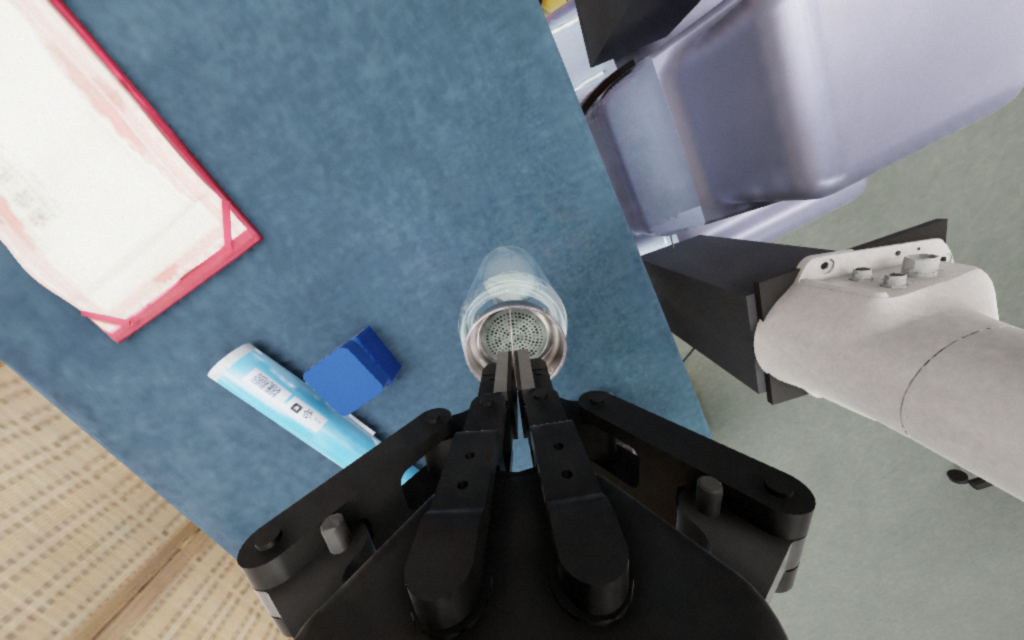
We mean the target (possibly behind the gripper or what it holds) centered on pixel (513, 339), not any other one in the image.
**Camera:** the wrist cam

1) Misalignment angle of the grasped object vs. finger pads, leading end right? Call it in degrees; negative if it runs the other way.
0

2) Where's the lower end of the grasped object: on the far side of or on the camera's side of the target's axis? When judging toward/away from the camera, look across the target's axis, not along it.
Camera's side

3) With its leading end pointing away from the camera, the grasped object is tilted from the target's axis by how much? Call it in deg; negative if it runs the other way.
-8

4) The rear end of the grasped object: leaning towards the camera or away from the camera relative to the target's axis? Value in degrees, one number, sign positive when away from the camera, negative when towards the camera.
8

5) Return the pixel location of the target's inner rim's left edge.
(467, 344)

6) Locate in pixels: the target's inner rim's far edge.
(518, 381)

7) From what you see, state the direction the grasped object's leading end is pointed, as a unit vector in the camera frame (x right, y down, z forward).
[-0.03, -0.45, 0.89]

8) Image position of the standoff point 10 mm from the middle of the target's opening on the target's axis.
(514, 346)

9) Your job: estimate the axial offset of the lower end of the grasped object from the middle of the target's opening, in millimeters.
4.4 mm

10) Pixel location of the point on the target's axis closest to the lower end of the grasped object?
(514, 342)

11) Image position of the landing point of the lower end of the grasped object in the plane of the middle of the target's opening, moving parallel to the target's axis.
(514, 334)

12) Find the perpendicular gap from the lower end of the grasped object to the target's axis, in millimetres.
3.0 mm
